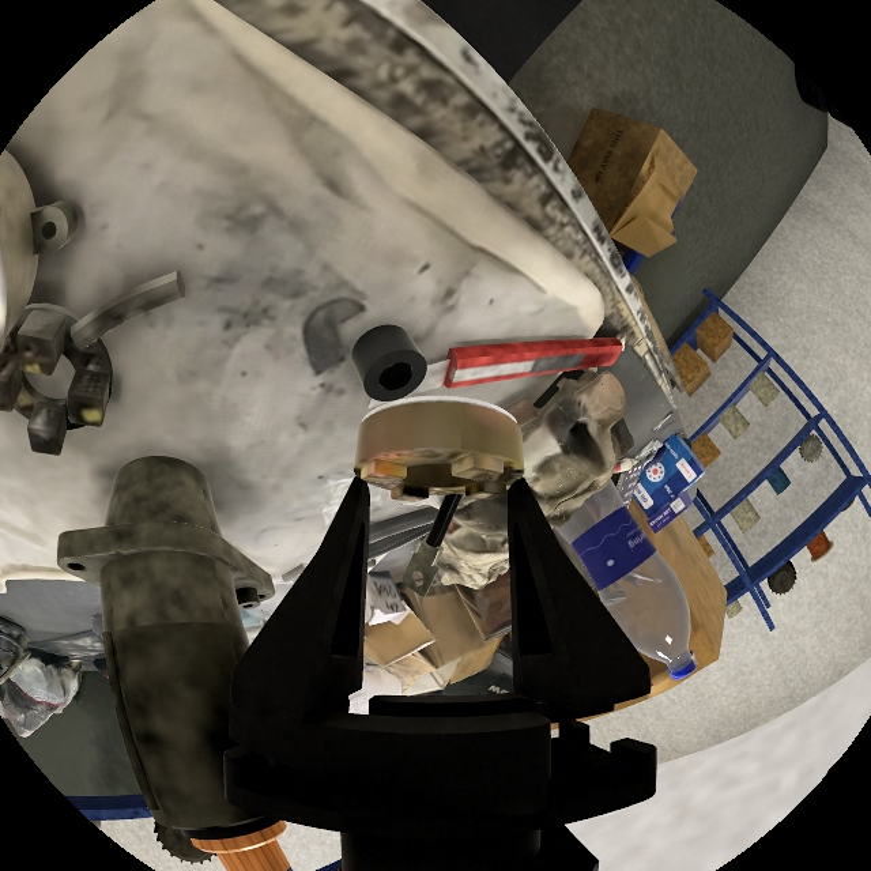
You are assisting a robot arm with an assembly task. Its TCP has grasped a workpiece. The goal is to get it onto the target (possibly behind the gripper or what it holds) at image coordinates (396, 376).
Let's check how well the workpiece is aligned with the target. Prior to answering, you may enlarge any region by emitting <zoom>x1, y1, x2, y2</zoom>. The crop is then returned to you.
<zoom>280, 240, 680, 640</zoom>
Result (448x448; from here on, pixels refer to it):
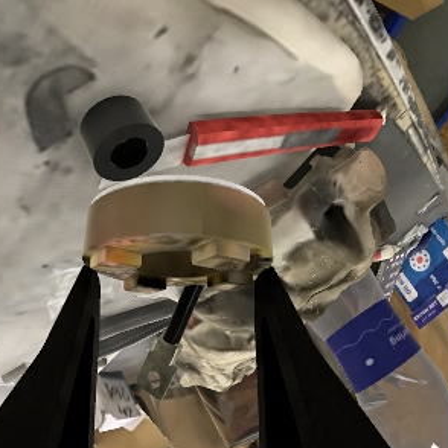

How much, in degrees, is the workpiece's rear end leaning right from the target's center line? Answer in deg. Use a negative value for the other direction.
-28

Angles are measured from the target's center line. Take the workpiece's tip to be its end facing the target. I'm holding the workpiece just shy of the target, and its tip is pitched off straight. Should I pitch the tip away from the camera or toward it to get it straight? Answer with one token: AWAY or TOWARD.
AWAY

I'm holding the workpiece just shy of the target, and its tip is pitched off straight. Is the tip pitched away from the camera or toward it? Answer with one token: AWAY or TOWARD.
TOWARD

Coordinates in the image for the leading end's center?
[178, 216]

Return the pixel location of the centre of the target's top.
[129, 153]

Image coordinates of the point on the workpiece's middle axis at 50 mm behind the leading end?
[176, 390]

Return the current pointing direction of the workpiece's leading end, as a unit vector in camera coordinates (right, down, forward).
[0.01, -0.93, 0.38]

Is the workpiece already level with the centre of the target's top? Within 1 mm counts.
No

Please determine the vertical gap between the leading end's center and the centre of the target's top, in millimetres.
31.0 mm

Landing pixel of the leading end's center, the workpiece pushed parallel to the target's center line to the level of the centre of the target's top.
[139, 149]

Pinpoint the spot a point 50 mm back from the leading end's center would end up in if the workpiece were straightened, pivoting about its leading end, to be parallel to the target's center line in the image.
[264, 366]

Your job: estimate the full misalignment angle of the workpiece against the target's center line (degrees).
29 degrees
